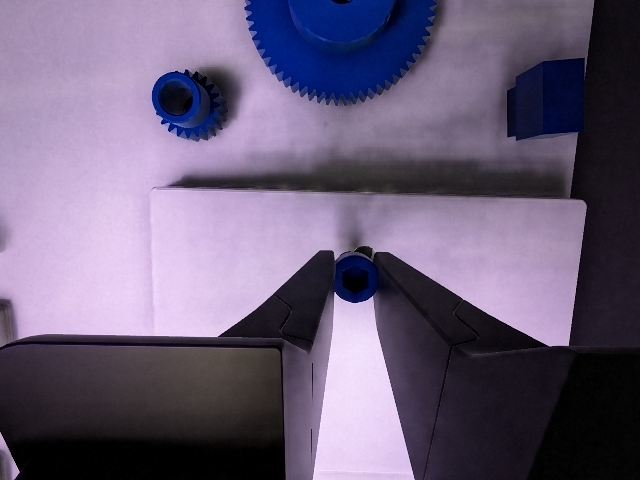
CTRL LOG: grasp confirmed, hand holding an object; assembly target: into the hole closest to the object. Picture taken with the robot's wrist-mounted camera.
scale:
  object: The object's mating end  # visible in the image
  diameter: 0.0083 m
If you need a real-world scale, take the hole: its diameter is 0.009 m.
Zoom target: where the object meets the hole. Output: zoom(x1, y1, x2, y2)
zoom(300, 210, 410, 320)
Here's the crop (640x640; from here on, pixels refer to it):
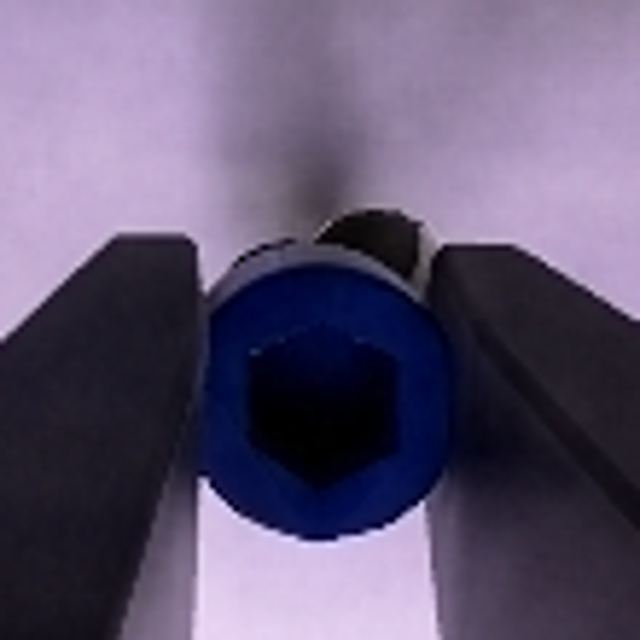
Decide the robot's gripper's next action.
Swing the object's rear end 3.5° down in the image, pivoting on its leading end. Move the object 0.0057 m right and 0.0005 m up in the image. Then guide it straight in.
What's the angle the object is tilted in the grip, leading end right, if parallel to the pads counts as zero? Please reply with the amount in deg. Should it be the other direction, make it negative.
1.3
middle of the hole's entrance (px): (375, 284)
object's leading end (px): (285, 311)
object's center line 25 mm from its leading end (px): (314, 390)
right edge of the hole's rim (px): (451, 284)
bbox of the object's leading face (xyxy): [212, 238, 358, 383]
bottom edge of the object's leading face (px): (284, 383)
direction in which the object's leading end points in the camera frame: [0.02, -0.09, 1.00]
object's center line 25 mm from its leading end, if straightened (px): (320, 422)
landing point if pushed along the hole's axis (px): (279, 292)
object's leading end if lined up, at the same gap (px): (385, 302)
